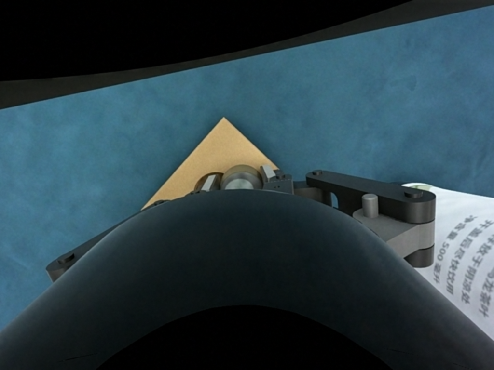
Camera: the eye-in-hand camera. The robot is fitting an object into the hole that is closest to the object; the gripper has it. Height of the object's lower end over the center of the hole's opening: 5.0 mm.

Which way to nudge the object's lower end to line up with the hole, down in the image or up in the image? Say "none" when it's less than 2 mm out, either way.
Down
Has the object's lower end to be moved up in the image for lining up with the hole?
No
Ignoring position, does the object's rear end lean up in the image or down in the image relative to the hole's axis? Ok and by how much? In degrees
Down, 9°
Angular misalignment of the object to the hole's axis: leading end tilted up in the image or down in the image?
Up
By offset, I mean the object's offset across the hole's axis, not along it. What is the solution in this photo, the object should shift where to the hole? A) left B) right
A
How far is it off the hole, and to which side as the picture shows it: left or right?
19.1 mm to the right
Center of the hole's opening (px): (216, 195)
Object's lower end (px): (242, 185)
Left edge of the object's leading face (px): (220, 185)
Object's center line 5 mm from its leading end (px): (242, 187)
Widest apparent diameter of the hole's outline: 47 px
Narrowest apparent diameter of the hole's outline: 46 px
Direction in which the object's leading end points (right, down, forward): [-0.03, -0.30, 0.95]
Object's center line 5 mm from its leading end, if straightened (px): (242, 186)
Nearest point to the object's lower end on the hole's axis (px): (215, 196)
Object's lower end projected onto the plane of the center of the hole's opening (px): (242, 184)
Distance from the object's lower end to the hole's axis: 20.8 mm
